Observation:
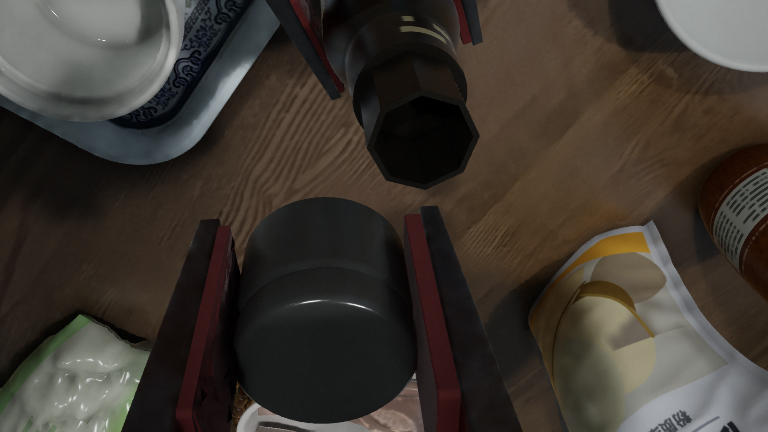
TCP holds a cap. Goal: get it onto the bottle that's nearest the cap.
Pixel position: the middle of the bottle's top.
(423, 142)

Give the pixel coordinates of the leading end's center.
(325, 264)

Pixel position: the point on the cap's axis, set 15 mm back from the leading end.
(325, 317)

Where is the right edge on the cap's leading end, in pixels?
(404, 252)

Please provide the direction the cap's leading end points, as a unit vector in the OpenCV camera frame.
[-0.08, -0.57, 0.82]

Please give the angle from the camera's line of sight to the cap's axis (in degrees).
39

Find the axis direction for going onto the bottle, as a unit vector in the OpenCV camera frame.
[-0.09, -0.57, 0.82]

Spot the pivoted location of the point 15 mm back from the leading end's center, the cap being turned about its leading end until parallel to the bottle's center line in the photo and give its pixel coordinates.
(326, 317)

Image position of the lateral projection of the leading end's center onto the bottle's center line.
(445, 218)

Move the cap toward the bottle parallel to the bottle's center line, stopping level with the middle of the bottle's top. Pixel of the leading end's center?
(322, 182)

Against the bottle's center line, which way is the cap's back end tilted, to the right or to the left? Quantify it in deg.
1° left

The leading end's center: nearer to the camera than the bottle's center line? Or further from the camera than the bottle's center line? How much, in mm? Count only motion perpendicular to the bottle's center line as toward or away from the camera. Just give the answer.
6 mm further

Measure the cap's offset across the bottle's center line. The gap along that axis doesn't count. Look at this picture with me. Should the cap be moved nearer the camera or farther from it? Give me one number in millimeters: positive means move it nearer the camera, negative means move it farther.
+6 mm
